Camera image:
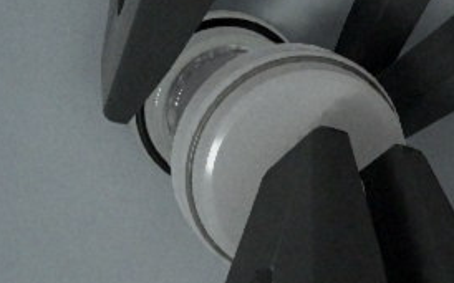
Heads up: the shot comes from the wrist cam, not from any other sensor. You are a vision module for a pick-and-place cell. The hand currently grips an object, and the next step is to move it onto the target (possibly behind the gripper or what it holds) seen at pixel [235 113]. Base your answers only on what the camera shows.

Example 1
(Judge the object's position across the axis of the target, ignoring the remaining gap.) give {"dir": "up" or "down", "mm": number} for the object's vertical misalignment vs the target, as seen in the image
{"dir": "up", "mm": 1}
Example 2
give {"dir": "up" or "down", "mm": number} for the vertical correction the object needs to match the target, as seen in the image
{"dir": "down", "mm": 1}
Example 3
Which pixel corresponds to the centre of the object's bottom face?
(283, 155)
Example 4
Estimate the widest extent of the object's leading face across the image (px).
230 px
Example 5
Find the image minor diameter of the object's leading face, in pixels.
208 px
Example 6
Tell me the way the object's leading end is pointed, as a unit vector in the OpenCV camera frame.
[-0.36, -0.22, 0.91]
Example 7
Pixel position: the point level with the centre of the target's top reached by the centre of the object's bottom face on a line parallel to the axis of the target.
(226, 106)
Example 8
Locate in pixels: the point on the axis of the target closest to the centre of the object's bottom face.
(294, 163)
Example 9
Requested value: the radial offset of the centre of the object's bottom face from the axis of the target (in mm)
2 mm
